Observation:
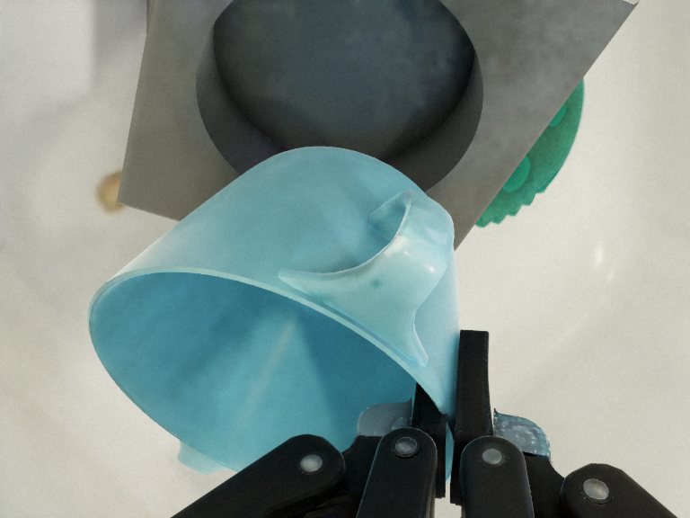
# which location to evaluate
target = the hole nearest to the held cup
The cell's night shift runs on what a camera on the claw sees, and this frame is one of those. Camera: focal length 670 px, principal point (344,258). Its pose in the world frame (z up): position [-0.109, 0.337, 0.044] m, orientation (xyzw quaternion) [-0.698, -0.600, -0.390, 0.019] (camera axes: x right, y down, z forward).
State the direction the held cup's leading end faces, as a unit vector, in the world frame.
[-0.27, 0.78, -0.56]
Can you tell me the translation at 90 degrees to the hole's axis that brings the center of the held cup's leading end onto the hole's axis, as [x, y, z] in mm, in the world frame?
[-33.8, -8.7, 4.8]
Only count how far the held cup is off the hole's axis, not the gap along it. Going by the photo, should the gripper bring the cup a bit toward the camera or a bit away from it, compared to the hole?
A bit toward the camera, 34.8 mm.
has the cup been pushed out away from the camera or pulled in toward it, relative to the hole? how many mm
pushed out away from the camera, 34.8 mm
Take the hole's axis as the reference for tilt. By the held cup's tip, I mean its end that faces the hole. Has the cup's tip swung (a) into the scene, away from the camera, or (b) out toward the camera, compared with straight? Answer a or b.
b
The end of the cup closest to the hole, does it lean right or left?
It leans right.
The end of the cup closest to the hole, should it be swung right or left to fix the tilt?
It should be swung left.
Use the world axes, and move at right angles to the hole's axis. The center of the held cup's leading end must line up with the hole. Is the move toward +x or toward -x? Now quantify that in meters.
-x, 0.0338 m
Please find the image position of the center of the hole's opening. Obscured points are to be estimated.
(339,107)
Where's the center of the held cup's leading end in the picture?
(349,230)
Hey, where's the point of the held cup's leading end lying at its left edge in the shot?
(252,201)
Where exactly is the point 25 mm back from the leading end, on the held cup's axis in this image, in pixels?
(320,288)
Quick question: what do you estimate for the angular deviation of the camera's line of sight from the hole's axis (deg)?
34°
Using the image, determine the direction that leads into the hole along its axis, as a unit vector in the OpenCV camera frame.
[0.05, -0.72, 0.69]
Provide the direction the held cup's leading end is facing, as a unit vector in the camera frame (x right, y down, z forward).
[0.33, -0.70, 0.64]
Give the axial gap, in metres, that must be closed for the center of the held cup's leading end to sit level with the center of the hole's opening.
0.0141 m
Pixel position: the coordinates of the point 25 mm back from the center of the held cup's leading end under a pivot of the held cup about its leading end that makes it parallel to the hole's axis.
(345,291)
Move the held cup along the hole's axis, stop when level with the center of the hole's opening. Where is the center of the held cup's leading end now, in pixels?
(351,199)
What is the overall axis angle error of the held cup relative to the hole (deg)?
17°
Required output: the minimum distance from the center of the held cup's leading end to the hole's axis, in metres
0.0353 m
